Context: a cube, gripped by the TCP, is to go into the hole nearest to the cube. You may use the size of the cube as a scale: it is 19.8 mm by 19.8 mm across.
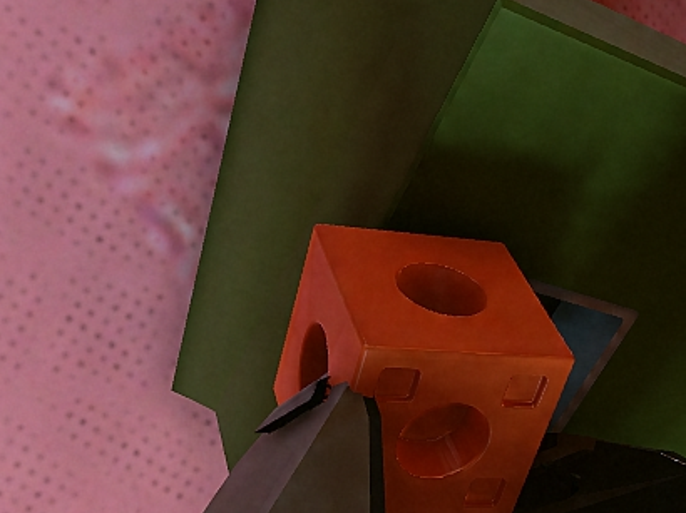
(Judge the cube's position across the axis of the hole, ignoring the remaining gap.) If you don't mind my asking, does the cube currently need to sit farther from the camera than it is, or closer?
farther

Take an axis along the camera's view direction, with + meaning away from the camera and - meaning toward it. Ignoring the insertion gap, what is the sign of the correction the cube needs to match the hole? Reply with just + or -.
+

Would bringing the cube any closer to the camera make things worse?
Yes

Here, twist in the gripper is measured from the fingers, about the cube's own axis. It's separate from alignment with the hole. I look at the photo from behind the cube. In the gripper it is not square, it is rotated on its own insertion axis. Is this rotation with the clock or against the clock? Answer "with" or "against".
against

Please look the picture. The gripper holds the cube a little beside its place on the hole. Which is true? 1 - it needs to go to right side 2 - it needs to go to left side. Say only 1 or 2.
1

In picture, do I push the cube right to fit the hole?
Yes

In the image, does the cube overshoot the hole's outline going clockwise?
No.

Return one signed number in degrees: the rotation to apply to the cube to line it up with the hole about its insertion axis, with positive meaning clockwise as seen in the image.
11
